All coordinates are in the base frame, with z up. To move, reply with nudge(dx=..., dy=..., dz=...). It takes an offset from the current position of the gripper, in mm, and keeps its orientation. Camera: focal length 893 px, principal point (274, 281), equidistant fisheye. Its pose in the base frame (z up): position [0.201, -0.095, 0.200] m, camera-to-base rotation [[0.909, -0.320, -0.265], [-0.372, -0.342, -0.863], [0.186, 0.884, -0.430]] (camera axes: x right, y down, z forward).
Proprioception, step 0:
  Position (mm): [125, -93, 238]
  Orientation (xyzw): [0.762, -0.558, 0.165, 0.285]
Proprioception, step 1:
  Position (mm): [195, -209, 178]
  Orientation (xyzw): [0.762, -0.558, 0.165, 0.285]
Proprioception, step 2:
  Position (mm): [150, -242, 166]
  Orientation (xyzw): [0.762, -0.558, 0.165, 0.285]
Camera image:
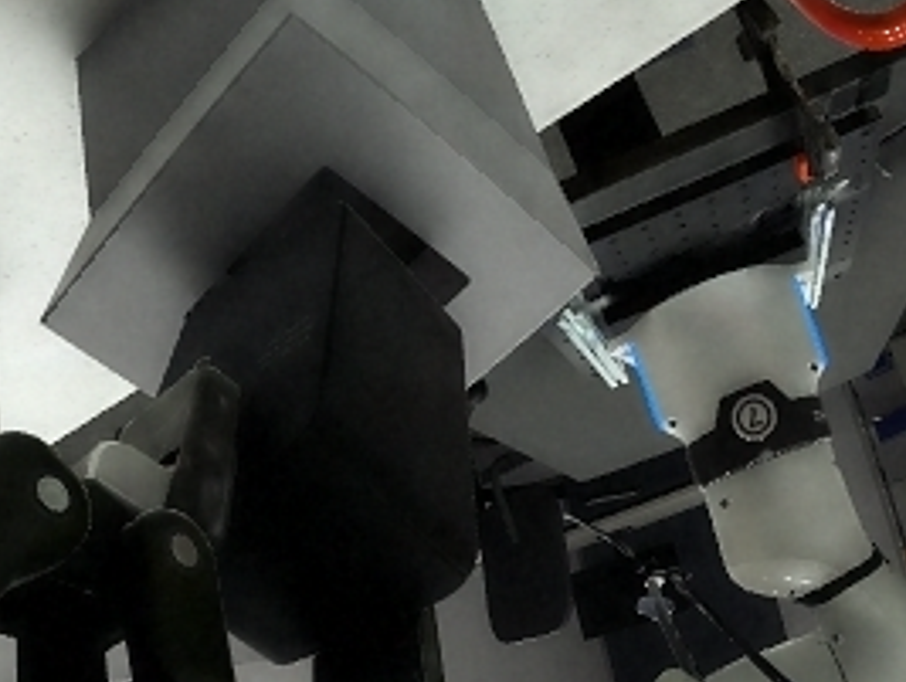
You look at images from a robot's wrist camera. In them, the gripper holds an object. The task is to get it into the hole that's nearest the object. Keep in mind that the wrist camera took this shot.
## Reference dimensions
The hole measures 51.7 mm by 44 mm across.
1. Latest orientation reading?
[0.762, -0.558, 0.165, 0.285]
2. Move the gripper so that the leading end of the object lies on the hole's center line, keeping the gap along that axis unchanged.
nudge(dx=0, dy=0, dz=0)
